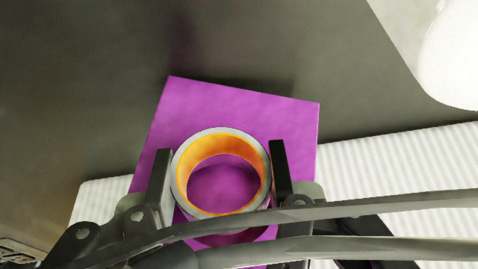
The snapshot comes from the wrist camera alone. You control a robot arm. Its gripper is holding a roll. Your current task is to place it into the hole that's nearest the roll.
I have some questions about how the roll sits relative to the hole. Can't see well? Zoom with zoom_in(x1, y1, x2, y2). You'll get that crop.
zoom_in(90, 59, 300, 269)
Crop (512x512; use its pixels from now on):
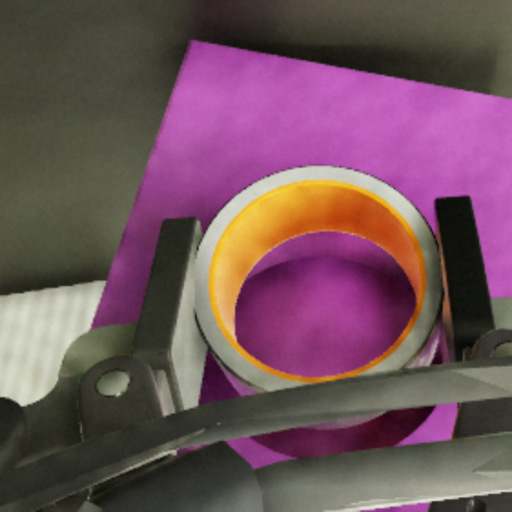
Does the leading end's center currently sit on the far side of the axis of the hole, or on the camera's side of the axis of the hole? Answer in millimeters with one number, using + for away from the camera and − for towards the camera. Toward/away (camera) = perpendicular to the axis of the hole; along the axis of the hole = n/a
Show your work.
Leading end at [326, 315], hole at [327, 336]
Gap along the axis ≈ 3.4 mm
Pushed straight in, it lands at [325, 322]
Its miss has a component of 13.8 px away from the camera
Scale that way ≈ 4.48 px/mm
Offset = 13.8 / 4.48 = 3.1 mm
So: 3.1
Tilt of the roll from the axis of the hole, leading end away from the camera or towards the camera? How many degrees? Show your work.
Leading end at [326, 315]
20 mm back along its center line: [322, 281]
If it were straight, that would be at [332, 271]
The difference has a component of 11.6 px towards the camera
At about 4.82 px/mm, that's 11.6 / 4.82 = 2.4 mm
Its back end leans asin(2.4 / 20) = 7° that way, so its leading end points away from the camera
So: away, 7°
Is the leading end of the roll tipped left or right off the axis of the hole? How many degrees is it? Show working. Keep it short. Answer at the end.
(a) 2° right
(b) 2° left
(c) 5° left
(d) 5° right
Leading end at [326, 315]
20 mm back along its center line: [322, 281]
If it were straight, that would be at [332, 271]
The difference has a component of 8.5 px left
At about 5.37 px/mm, that's 8.5 / 5.37 = 1.6 mm
Its back end leans asin(1.6 / 20) = 5° that way, so its leading end points right
So: d
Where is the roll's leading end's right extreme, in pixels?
[440, 329]
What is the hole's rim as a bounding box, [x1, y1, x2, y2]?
[198, 227, 453, 461]
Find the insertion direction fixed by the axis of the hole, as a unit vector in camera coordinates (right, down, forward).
[-0.09, 0.53, 0.84]
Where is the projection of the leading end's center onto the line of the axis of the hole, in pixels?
[328, 329]
